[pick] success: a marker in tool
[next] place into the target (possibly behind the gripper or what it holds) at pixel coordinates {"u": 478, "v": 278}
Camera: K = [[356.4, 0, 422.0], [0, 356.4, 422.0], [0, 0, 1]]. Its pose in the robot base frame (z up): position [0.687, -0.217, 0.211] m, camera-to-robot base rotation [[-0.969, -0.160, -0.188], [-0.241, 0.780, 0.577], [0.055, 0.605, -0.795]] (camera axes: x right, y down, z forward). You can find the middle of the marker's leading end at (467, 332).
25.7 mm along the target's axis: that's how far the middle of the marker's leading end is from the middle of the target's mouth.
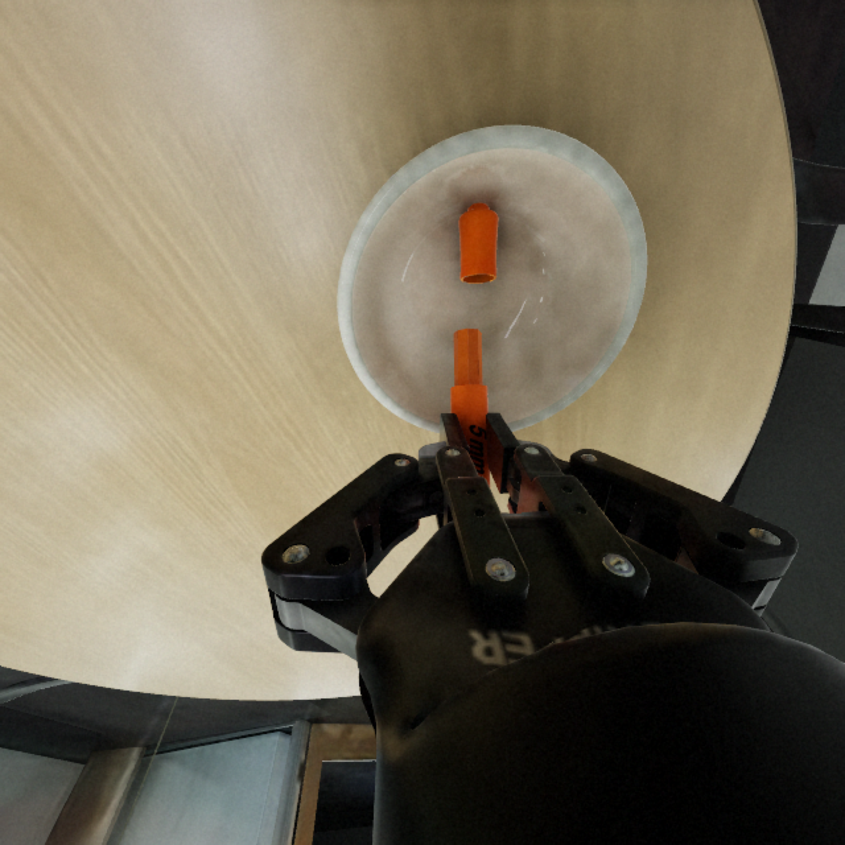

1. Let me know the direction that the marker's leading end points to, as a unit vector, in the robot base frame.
[0.16, -0.74, -0.66]
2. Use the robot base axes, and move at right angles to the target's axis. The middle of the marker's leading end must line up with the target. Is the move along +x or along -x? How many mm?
-x, 5.6 mm
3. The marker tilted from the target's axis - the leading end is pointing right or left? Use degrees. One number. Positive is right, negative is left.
-1
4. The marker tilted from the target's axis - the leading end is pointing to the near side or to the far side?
far side
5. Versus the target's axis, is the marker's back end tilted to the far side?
no
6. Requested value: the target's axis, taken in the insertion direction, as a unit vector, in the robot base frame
[0.20, -0.84, -0.50]
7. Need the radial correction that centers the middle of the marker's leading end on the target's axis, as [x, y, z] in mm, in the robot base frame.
[-5.6, -0.7, -1.1]
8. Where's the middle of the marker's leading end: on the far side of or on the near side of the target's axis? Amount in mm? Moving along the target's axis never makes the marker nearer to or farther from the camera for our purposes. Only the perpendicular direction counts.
Unclear from this view: somewhere between 10.0 mm to the near side and 0.0 mm. I'd look again from closer, or from another side.
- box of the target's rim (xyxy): [463, 274, 493, 282]
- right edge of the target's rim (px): (494, 278)
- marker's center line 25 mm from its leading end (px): (468, 383)
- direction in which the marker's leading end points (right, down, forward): [-0.01, -1.00, 0.07]
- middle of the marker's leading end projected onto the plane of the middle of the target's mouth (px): (467, 278)
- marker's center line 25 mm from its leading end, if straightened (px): (467, 384)
